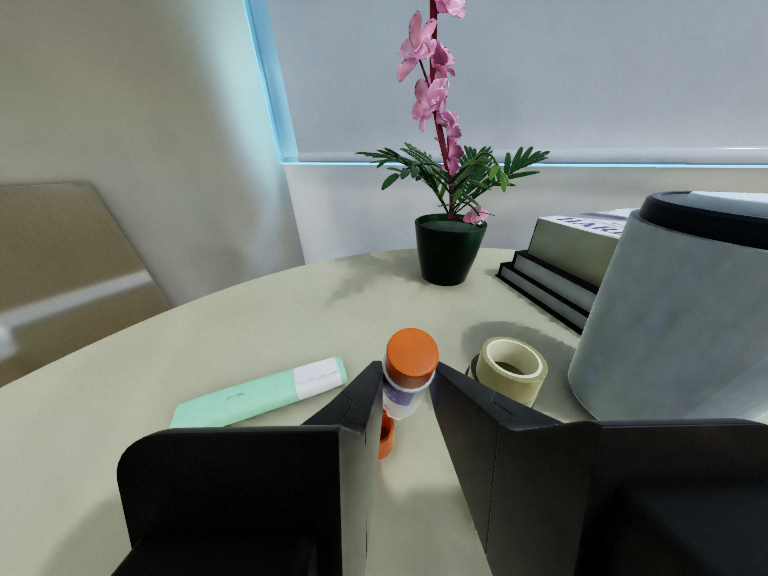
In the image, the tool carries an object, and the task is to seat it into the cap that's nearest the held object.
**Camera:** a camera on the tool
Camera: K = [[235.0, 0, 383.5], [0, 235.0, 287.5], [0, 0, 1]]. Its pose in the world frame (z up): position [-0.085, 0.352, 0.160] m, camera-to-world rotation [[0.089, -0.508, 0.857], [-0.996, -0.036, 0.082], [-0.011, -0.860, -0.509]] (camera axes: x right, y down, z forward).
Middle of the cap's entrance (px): (376, 424)
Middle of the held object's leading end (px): (397, 404)
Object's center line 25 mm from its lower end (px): (400, 393)
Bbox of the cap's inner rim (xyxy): [360, 409, 391, 441]
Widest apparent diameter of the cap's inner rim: 32 px
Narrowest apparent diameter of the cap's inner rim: 30 px
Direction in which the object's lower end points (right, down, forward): [-0.03, 0.63, 0.78]
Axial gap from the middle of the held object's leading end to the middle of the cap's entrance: 7.9 mm
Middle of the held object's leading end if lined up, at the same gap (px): (375, 416)
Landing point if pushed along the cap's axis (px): (397, 412)
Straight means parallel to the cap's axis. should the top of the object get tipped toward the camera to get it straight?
no
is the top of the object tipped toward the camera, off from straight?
yes
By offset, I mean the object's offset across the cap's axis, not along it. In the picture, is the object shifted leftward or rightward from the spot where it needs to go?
It's shifted rightward.
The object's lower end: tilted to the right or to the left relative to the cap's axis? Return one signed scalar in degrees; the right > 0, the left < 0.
-2
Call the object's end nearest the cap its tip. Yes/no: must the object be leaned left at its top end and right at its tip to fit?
yes
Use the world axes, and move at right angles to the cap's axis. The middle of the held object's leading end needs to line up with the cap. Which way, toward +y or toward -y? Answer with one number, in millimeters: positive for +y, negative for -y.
12.0
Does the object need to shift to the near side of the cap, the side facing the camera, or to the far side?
near
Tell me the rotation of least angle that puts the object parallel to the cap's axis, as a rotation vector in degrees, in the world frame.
[-4, 20, 0]
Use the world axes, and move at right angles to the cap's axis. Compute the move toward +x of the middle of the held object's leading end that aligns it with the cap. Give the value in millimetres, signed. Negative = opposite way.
-8.6
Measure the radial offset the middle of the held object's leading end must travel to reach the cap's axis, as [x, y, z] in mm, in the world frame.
[-8.6, 12.0, 0.0]
